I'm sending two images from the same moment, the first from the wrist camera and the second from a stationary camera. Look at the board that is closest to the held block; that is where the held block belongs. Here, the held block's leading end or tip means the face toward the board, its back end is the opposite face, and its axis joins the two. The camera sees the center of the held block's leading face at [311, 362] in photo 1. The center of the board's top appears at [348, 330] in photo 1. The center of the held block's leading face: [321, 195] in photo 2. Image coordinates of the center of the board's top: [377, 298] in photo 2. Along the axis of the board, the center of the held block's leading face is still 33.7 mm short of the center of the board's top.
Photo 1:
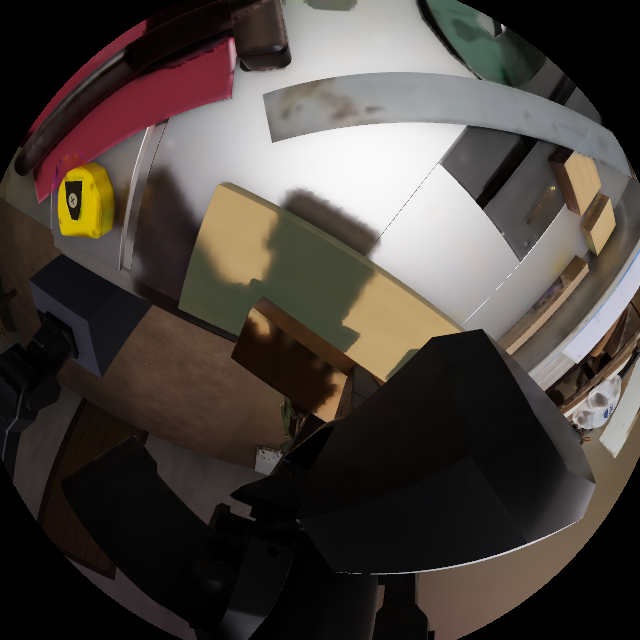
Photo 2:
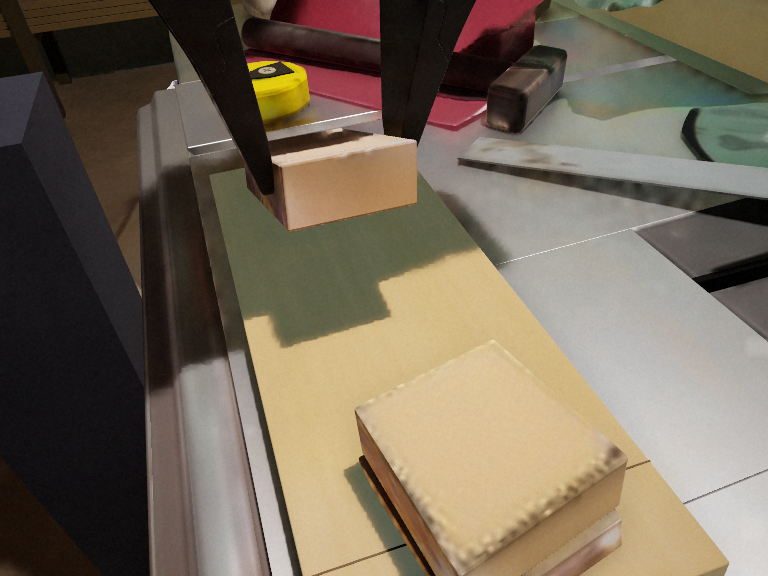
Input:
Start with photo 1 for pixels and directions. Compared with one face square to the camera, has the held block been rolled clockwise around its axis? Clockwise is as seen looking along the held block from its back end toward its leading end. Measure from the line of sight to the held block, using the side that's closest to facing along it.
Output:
Yes
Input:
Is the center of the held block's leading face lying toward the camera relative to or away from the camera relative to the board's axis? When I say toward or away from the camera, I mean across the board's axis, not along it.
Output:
Toward
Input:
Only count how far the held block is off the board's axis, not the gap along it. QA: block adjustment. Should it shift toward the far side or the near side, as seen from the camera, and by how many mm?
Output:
Far side, 5.3 mm
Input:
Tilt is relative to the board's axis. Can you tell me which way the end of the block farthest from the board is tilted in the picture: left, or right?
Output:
Left
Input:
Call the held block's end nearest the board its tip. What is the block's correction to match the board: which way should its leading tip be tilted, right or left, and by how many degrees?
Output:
Left, 16 degrees
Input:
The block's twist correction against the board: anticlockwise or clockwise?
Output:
The twist correction is clockwise.
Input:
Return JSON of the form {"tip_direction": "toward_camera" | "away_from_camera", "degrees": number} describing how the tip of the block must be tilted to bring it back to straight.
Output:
{"tip_direction": "toward_camera", "degrees": 14}
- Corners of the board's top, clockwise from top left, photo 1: [217, 183], [479, 344], [408, 401], [177, 308]
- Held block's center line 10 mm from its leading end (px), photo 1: [306, 371]
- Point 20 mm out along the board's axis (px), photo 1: [351, 349]
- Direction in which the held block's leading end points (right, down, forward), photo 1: [0.28, -0.42, 0.86]
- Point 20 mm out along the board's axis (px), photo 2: [374, 255]
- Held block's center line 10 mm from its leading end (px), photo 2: [316, 168]
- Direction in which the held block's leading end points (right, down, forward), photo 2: [0.14, 0.93, 0.35]
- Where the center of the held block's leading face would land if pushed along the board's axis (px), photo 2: [331, 267]
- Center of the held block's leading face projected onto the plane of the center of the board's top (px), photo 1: [312, 327]
